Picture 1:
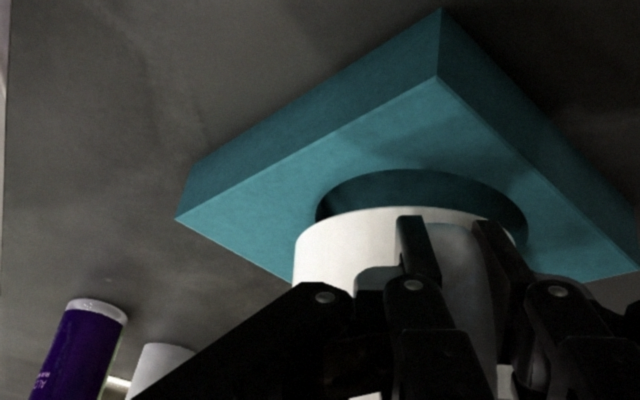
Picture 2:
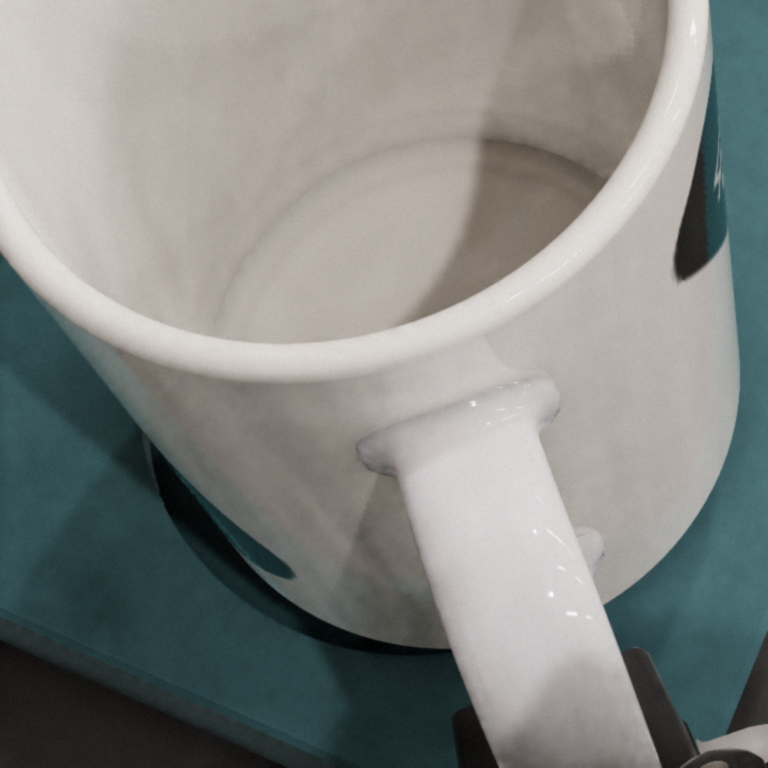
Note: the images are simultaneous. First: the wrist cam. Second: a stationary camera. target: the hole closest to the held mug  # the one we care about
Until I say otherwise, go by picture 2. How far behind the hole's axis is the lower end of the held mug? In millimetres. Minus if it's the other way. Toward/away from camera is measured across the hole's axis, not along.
-3.9
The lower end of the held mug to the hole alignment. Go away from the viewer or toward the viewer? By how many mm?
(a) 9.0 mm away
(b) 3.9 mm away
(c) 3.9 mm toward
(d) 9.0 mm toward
b
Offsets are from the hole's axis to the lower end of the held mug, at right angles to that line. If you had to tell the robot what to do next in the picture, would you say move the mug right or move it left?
I'd say move it left.
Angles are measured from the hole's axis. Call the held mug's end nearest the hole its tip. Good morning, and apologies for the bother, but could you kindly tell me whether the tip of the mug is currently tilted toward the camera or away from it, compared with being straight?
Toward
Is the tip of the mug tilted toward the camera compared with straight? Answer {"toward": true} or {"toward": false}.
{"toward": true}
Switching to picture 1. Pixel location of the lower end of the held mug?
(402, 250)
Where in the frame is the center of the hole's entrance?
(418, 232)
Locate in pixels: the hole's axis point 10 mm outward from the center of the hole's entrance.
(416, 253)
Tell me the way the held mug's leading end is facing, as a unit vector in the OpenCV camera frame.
[0.04, -0.90, 0.43]
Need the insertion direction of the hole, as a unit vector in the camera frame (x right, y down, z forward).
[0.16, -0.82, 0.55]
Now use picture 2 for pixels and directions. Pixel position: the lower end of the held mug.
(459, 383)
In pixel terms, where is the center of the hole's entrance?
(410, 386)
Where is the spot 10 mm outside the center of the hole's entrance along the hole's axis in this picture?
(409, 366)
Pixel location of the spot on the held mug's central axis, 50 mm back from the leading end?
(400, 238)
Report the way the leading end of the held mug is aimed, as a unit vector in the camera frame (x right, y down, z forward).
[0.19, 0.39, 0.90]
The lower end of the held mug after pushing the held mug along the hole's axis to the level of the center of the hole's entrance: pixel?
(460, 408)
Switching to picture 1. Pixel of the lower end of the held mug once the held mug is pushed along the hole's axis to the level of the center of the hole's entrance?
(405, 222)
